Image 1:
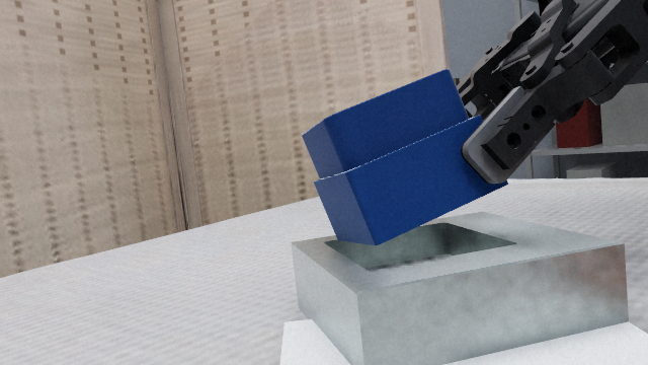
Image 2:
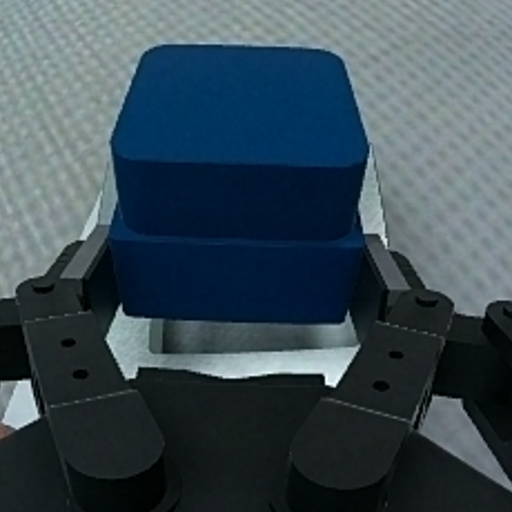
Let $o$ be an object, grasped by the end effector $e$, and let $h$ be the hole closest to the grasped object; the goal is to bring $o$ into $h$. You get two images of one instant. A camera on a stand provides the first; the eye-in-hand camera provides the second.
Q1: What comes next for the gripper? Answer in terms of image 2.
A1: Tilt the object's back end 11° left and 13° closer to the camera, pivoting on its leading end. Shift the object 0.4 cm right. Then slide it straight in.
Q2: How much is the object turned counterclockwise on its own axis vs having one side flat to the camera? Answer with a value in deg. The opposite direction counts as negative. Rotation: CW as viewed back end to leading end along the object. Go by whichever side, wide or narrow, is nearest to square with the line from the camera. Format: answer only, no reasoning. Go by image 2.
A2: 0
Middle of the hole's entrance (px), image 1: [412, 242]
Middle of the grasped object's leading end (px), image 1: [416, 214]
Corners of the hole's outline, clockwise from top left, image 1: [322, 242], [444, 222], [519, 243], [368, 270]
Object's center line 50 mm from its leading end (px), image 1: [374, 112]
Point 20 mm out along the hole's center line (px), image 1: [408, 200]
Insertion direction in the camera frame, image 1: [0.11, 0.99, 0.10]
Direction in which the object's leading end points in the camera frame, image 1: [0.39, 0.92, 0.03]
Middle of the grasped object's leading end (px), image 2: [236, 242]
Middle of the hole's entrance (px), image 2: [252, 257]
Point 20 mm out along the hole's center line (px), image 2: [246, 227]
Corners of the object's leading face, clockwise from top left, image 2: [151, 177], [326, 182], [346, 324], [121, 316]
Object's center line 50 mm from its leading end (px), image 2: [241, 107]
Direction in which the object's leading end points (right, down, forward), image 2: [-0.01, 0.78, 0.62]
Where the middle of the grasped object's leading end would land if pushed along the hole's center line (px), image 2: [241, 262]
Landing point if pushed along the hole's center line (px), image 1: [418, 243]
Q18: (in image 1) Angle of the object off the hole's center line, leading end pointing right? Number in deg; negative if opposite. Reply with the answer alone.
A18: +17
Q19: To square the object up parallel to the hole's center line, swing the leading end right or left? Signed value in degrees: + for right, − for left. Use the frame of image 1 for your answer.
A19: -17
